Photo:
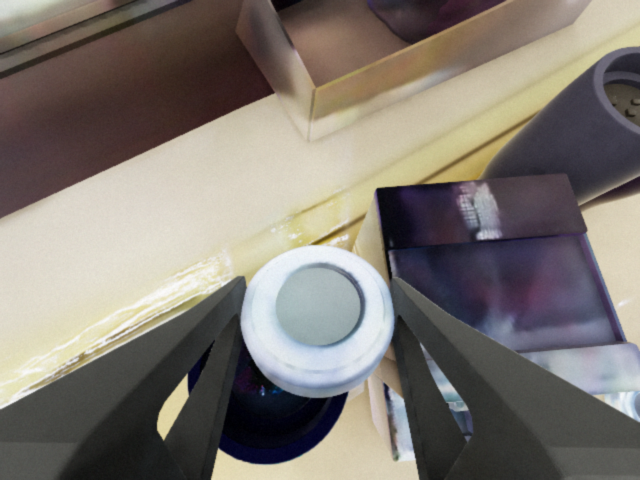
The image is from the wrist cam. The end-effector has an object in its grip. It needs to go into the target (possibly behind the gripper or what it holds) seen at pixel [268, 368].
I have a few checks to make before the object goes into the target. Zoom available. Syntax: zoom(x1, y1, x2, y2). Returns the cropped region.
zoom(140, 130, 490, 480)
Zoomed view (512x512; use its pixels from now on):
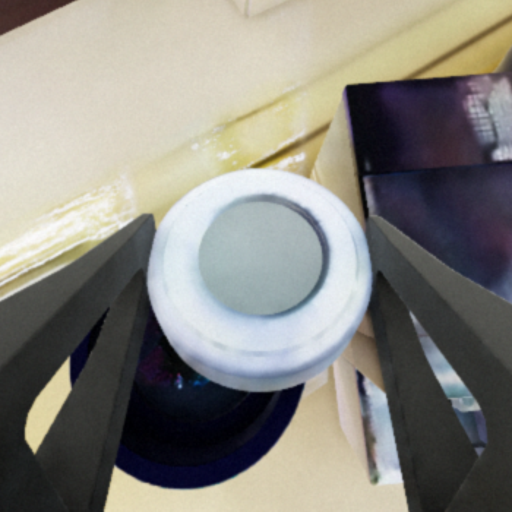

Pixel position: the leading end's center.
(259, 276)

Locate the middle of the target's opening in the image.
(188, 349)

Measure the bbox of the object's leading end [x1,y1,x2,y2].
[155, 193, 362, 391]

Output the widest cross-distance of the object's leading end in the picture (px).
208 px

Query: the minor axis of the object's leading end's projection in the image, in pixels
197 px

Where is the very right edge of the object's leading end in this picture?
(362, 277)

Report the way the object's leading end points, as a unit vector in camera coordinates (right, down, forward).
[-0.01, 0.65, 0.76]

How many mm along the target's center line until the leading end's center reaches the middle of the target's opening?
Hard to tell when looking along the axis: about 7 to 22 mm. A side view would settle it.

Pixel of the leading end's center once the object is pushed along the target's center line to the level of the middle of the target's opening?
(260, 277)

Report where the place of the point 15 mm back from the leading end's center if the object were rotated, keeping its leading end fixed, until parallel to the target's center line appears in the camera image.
(259, 275)

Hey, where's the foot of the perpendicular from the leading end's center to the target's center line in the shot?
(179, 356)

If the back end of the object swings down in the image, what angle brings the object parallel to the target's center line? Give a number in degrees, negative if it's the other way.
23

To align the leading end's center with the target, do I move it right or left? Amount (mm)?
left, 22 mm

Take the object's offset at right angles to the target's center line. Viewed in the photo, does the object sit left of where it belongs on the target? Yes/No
No

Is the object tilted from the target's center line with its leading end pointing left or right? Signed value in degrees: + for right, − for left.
-1

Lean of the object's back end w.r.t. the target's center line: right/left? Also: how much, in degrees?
right, 1°

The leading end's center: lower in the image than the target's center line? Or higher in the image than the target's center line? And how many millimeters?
higher, 21 mm

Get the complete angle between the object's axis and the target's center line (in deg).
23°
